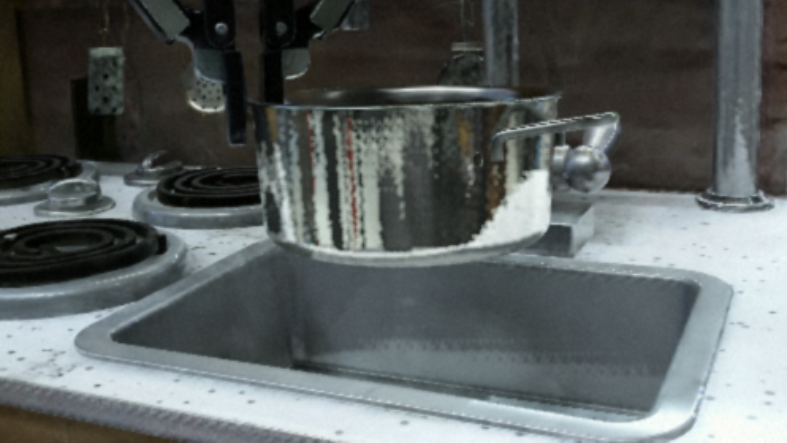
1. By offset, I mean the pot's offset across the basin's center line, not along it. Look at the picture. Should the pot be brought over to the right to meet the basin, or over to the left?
right
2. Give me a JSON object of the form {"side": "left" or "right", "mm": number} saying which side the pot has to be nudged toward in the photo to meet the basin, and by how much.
{"side": "right", "mm": 3}
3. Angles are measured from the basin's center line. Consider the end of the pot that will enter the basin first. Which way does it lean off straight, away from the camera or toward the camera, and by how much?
Toward the camera, 4°
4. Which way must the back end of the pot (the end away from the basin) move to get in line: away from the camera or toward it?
Toward it
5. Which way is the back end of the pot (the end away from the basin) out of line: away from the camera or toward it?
Away from the camera
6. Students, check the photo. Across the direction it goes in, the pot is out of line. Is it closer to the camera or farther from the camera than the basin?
Closer
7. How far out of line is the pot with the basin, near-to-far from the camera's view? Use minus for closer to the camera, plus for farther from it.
-16 mm
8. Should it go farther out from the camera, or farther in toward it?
Farther out from the camera, 16 mm.
